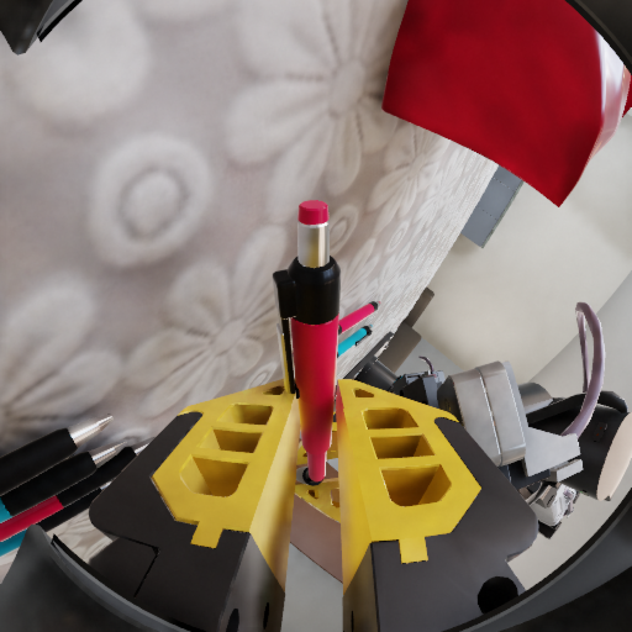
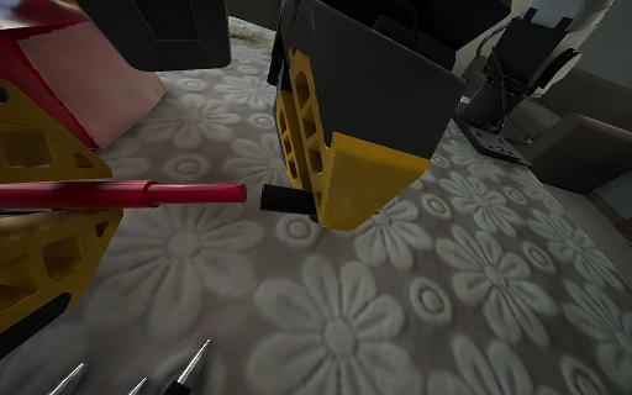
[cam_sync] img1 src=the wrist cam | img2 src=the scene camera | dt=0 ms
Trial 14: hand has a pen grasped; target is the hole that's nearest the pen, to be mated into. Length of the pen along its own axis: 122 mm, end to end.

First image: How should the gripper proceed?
Tilt the pen's tail end 10.8° to the right and 20.3° toward the bottom of the picture, pivoting on its leading end. Move the pen 0.7 mm toward the bottom of the picture. Then guide it straight in.
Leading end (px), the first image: (317,474)
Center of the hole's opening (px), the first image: (313,475)
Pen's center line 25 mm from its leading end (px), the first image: (316,452)
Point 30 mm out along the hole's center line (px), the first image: (327,476)
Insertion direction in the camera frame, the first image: [-0.19, 0.47, 0.86]
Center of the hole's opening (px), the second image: (261,196)
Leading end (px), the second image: (243,193)
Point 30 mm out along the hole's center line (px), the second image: (170,185)
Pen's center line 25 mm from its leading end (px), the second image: (179,194)
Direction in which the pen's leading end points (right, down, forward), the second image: [1.00, -0.01, -0.04]
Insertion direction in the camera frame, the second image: [0.93, 0.13, 0.33]
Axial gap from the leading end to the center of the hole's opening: 6.7 mm
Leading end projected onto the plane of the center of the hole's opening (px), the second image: (261,195)
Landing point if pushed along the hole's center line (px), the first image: (314,474)
